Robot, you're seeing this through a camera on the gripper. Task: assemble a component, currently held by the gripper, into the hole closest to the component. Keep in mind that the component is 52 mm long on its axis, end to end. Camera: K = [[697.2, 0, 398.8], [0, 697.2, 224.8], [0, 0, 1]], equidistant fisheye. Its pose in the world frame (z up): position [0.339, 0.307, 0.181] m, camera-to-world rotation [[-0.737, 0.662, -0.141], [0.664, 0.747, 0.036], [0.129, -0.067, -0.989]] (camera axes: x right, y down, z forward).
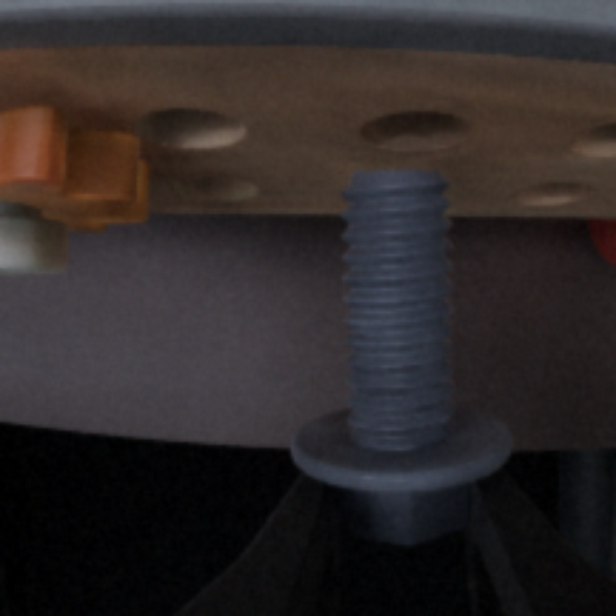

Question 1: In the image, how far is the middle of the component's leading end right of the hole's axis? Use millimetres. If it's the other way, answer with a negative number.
-2.6

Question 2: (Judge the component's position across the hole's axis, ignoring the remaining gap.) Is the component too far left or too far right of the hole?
left

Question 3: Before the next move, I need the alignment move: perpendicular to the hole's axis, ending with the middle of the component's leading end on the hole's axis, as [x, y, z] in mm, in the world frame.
[-2.0, 3.1, -5.8]

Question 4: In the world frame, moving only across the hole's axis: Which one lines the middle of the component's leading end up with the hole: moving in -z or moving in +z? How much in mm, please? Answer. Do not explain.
-z, 5.8 mm

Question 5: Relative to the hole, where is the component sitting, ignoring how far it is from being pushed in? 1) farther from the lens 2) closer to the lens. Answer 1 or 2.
2

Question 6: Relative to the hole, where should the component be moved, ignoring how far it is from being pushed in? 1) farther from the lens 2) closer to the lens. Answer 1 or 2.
1

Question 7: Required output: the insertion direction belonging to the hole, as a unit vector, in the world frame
[-0.66, -0.74, -0.16]

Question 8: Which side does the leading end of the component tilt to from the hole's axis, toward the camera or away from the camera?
Toward

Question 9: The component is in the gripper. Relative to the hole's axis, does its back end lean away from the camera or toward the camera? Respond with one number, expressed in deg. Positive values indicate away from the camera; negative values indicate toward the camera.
15

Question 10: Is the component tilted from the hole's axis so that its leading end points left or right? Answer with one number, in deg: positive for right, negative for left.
0

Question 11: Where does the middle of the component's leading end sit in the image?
[398, 172]

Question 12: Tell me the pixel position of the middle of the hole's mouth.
[415, 132]

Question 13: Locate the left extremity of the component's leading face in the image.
[348, 173]

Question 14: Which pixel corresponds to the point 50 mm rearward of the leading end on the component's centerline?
[405, 502]

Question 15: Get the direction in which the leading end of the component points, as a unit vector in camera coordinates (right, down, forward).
[-0.02, -1.00, -0.03]

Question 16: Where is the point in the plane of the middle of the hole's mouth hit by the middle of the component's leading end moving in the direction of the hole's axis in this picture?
[397, 117]
